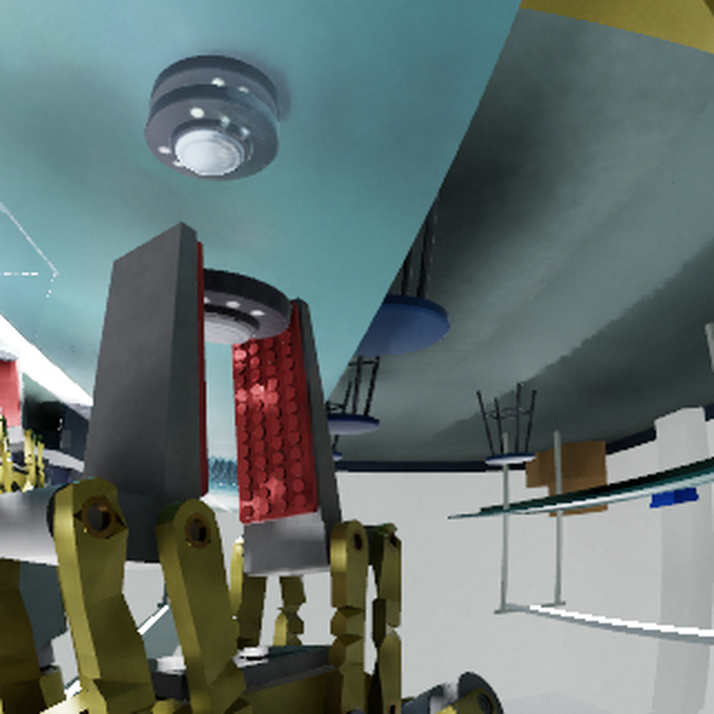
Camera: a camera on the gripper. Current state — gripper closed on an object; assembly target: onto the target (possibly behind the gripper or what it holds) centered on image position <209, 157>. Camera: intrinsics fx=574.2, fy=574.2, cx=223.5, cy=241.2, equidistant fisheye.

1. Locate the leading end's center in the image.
[219, 297]

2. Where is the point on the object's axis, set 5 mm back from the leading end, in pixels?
[216, 316]

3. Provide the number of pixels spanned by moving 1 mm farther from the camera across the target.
2.2

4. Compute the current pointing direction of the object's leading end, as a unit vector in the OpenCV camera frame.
[0.15, -0.89, 0.42]

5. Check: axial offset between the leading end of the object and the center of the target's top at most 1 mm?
no

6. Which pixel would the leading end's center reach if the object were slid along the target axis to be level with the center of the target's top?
[231, 181]

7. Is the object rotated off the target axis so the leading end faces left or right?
right

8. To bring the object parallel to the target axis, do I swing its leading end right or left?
left

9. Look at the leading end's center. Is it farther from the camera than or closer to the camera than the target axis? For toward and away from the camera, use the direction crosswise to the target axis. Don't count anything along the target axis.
farther

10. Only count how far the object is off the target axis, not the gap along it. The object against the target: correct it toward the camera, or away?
toward the camera

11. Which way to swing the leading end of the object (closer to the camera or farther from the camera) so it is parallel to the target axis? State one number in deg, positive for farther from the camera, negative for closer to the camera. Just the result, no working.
3
